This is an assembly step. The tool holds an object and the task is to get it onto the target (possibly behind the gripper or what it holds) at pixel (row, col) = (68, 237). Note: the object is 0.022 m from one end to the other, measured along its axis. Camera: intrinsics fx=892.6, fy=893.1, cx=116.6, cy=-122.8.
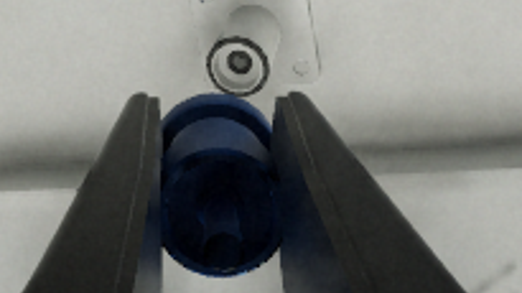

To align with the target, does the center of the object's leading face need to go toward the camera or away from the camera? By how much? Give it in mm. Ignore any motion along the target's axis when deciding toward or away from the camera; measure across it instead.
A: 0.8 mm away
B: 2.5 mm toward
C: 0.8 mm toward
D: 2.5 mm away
B
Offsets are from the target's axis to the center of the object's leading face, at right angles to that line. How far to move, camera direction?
2.5 mm toward the camera.
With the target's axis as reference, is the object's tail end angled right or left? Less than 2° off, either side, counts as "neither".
right
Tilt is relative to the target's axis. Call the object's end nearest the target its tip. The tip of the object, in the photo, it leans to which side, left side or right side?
left
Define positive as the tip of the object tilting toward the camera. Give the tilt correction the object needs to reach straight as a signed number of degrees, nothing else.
7
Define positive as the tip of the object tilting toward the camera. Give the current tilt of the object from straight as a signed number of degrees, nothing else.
-7
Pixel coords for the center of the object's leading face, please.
[214, 152]
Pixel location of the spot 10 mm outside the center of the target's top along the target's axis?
[224, 97]
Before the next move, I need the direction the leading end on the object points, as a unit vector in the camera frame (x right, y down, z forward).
[0.07, -0.11, 0.99]
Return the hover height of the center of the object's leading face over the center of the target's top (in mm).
19.0 mm
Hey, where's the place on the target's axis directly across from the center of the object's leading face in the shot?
[211, 128]
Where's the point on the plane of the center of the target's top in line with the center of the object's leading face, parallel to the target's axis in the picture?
[239, 88]
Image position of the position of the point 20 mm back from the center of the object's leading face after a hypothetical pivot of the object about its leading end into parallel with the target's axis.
[176, 248]
